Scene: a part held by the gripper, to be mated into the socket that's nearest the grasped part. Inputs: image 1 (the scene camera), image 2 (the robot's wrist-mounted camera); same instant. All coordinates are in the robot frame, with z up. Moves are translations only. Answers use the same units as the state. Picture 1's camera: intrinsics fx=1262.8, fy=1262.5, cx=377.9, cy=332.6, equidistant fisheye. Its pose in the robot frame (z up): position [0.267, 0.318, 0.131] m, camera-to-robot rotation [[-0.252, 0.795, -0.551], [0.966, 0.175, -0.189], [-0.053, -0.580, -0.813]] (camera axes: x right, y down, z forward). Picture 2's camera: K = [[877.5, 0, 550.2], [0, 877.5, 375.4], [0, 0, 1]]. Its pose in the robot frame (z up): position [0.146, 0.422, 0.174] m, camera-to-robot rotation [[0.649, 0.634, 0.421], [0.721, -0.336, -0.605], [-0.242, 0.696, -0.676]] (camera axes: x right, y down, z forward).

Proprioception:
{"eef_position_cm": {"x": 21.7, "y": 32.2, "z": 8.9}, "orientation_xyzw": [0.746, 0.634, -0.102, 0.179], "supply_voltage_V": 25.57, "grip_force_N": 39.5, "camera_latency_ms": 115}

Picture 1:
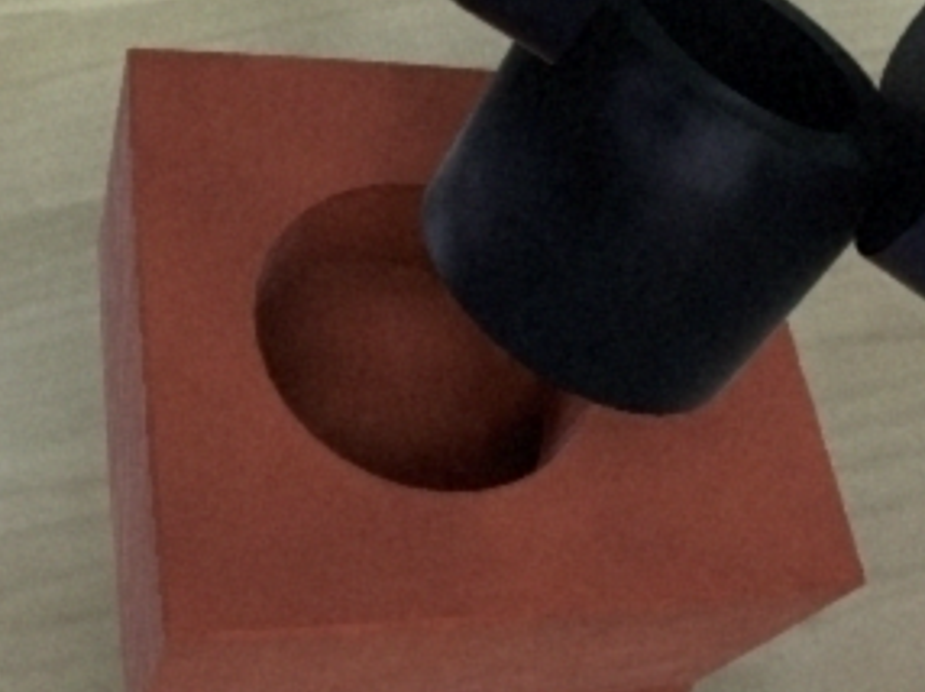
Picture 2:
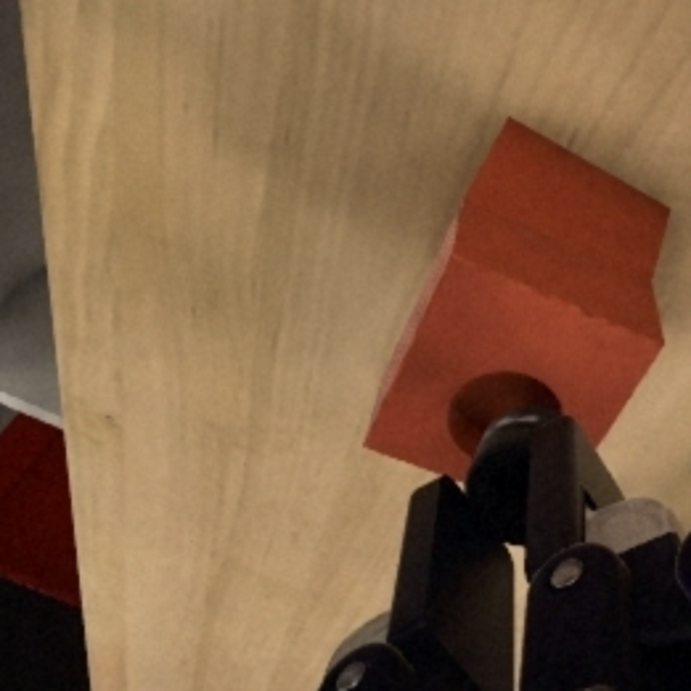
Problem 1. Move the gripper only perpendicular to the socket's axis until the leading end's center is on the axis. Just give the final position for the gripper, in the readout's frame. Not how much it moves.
{"x": 21.5, "y": 31.7, "z": 9.1}
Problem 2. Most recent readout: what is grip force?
39.5 N
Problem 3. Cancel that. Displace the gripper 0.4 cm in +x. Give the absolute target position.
{"x": 22.1, "y": 32.2, "z": 8.9}
